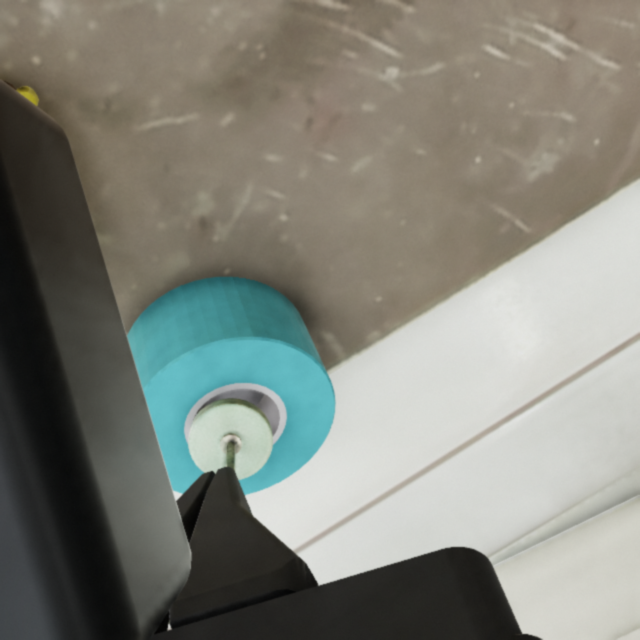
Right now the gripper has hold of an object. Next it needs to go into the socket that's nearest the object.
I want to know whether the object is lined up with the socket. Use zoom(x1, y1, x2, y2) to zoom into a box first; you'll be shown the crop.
zoom(130, 350, 300, 520)
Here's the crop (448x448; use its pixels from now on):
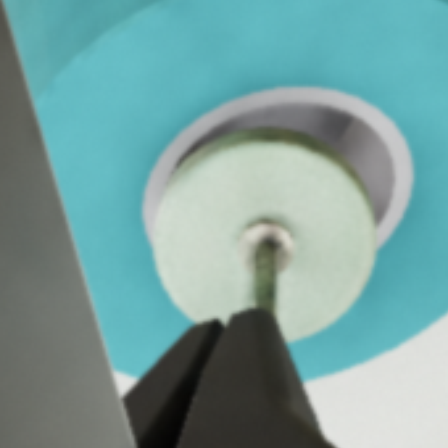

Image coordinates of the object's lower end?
[265, 227]

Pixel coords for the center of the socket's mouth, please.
[280, 195]

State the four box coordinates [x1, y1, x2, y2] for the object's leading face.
[156, 124, 374, 327]

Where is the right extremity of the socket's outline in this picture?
[393, 163]

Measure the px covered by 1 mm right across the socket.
9.4

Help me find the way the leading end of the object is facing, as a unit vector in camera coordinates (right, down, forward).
[-0.11, -0.25, 0.96]

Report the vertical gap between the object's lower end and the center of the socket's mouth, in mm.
5

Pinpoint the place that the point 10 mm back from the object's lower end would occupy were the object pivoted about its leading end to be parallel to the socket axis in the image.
[283, 292]

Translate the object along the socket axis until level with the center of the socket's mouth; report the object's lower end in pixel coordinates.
[258, 199]

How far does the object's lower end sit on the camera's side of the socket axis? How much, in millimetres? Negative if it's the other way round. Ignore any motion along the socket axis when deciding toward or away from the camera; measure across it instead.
0

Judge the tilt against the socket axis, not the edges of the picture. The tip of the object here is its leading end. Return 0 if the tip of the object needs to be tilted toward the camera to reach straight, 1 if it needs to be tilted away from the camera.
0

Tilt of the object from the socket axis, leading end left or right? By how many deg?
6° right

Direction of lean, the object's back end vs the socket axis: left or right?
left
